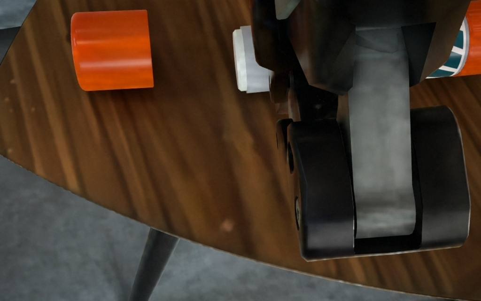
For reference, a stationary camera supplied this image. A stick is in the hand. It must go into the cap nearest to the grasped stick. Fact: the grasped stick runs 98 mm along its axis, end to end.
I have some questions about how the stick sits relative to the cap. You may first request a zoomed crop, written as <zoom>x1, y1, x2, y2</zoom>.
<zoom>110, 0, 300, 190</zoom>
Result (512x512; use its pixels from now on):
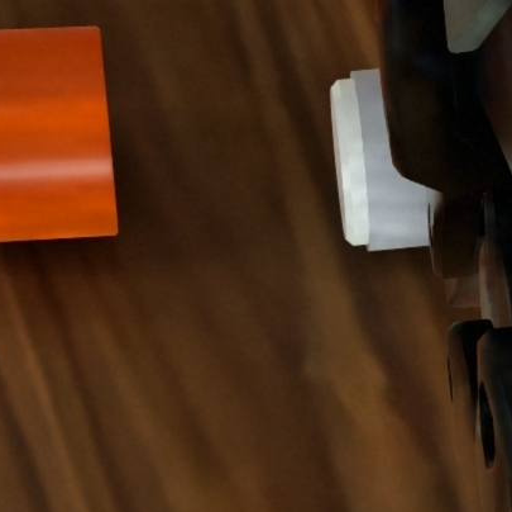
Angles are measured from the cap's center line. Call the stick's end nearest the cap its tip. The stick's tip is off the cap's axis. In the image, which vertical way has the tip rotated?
Down
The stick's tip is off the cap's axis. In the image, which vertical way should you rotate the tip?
Up
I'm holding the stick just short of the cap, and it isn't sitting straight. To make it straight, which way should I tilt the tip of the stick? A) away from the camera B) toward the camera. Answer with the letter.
B
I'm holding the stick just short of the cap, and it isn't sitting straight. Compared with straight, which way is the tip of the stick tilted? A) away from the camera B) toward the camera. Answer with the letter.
A
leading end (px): (336, 164)
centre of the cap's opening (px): (108, 131)
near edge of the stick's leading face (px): (340, 166)
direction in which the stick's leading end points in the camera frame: [-0.99, 0.10, -0.03]
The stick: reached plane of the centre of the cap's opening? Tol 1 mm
no
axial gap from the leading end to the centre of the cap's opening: 30.5 mm
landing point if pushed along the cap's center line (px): (112, 177)
